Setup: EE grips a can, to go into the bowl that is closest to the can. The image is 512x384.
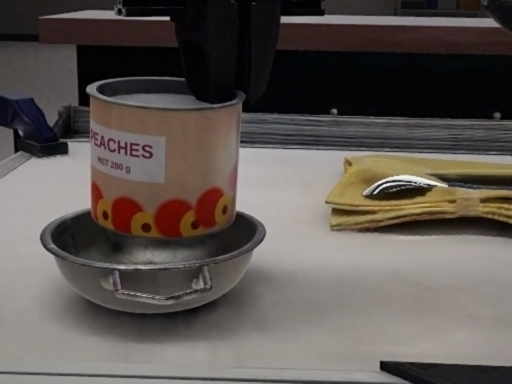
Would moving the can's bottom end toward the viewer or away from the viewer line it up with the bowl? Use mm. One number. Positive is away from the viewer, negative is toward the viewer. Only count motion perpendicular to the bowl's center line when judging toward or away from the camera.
-3.3
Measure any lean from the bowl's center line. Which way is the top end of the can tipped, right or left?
It's tipped right.
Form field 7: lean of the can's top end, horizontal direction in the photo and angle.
Right, 2°
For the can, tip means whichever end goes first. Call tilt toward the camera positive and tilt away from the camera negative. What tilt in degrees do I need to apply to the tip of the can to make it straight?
+4°
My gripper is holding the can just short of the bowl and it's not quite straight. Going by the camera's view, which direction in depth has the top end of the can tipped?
Toward the camera
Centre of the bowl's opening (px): [154, 229]
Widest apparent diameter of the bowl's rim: 204 px
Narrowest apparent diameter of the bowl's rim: 63 px
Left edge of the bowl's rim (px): [49, 231]
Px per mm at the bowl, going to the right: 2.3
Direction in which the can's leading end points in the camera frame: [-0.06, 0.95, 0.32]
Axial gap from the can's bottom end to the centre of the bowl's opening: 6.4 mm
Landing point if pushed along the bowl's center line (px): [164, 227]
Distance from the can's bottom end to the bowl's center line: 5.3 mm
